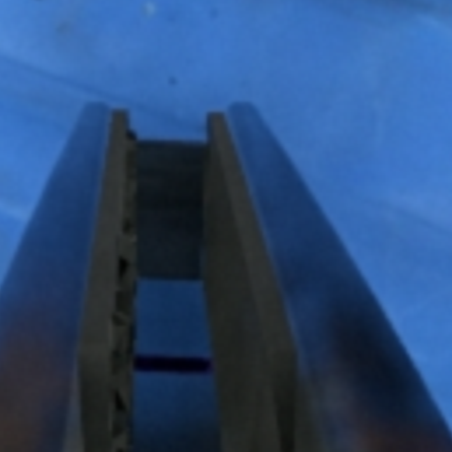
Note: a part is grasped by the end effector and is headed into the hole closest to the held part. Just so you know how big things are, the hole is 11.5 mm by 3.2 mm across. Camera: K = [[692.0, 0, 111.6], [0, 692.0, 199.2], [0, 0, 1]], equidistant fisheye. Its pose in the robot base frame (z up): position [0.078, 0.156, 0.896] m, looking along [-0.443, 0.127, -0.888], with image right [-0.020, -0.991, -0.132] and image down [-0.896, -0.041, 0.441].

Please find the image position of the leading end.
(167, 280)

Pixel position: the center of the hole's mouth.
(170, 364)

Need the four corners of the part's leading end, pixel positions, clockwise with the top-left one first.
(130, 276), (205, 280), (205, 283), (130, 279)

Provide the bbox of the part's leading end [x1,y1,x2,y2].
[130, 276, 205, 283]

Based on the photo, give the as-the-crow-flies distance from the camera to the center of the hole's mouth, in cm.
10.0 cm

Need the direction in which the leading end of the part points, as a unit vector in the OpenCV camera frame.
[0.01, 0.90, 0.44]

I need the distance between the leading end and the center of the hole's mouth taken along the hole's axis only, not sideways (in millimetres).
13.0 mm

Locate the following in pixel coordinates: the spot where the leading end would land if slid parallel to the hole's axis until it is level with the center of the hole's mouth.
(165, 354)

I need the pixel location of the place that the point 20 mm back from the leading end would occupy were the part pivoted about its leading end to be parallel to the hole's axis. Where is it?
(170, 141)

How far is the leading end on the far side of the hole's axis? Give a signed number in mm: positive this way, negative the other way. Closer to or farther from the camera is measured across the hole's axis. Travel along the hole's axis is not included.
2.1

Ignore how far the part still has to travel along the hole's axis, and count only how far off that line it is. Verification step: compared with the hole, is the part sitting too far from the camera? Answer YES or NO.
YES

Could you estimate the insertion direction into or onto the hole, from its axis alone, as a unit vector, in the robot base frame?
[-1.00, 0.00, 0.00]

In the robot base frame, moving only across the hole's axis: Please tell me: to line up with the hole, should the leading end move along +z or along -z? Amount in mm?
+z, 2.1 mm

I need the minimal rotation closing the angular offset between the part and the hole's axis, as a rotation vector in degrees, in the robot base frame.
[0, 0, 0]

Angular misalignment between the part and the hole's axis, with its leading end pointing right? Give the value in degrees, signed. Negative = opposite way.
0

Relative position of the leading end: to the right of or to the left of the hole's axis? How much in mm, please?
Left, 0.7 mm
